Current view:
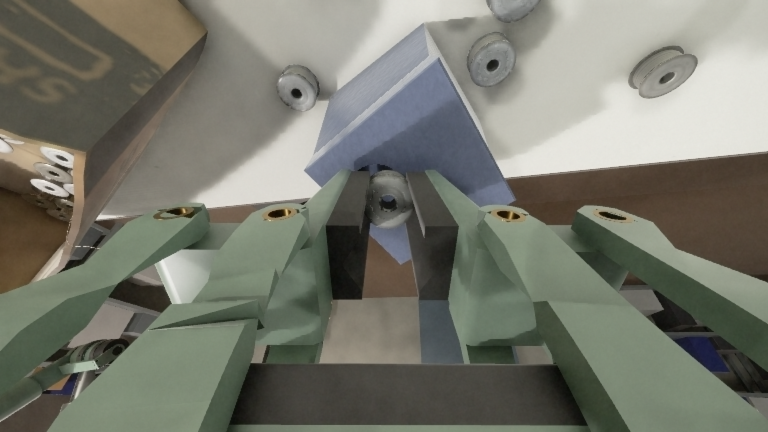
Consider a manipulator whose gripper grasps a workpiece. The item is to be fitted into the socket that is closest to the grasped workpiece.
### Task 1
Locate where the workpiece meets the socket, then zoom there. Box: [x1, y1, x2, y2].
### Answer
[320, 120, 460, 260]
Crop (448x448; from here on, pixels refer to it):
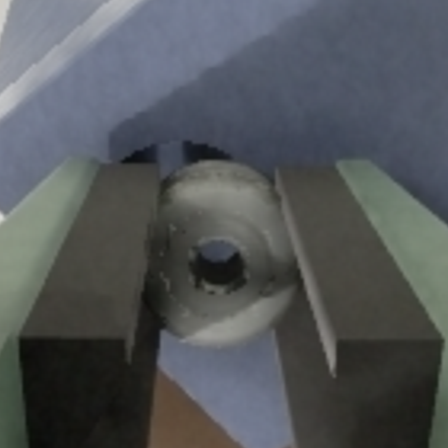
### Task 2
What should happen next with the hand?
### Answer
Tilt the workpiece's back end 14.4° away from the camera, pivoting on its leading end. Shift the workpiece 5 mm left. Then slide it straight in.
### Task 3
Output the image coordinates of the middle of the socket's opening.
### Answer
[180, 226]
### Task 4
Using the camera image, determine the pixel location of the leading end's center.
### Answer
[217, 240]
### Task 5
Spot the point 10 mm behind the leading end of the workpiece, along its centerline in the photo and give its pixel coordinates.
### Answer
[218, 261]
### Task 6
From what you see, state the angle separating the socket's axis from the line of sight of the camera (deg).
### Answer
28.0°
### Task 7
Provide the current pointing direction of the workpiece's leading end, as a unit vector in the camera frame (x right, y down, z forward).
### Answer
[0.01, -0.33, 0.94]
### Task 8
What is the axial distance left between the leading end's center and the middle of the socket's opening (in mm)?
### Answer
5 mm
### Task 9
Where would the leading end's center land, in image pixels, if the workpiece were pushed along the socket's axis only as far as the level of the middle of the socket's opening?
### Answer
[216, 224]
